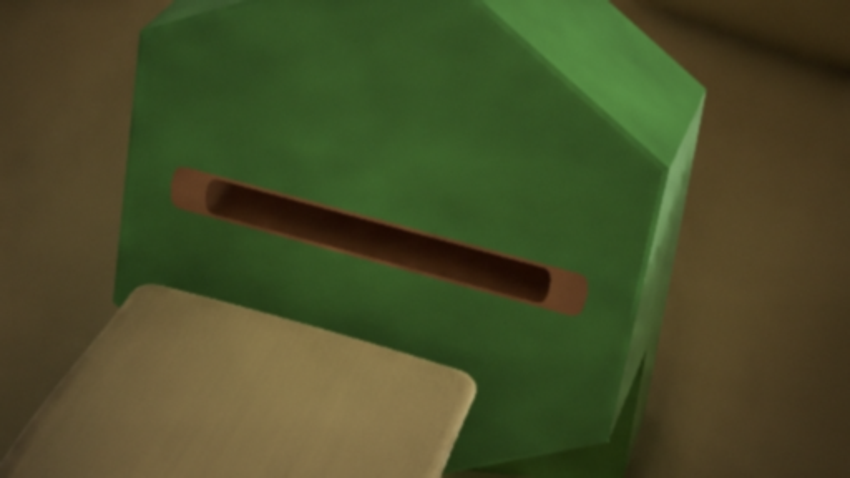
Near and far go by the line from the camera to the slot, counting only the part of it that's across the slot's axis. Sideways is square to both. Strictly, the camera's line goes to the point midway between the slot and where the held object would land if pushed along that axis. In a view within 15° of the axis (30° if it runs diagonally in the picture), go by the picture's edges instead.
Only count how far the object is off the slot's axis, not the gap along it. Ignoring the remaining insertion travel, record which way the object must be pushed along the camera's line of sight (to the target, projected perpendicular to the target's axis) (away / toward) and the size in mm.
Toward, 3.2 mm
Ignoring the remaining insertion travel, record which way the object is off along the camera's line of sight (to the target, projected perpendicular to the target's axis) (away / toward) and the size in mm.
Away, 3.2 mm
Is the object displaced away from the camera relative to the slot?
Yes
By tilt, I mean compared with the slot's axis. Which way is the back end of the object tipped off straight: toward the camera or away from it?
The back end is tipped away from the camera.
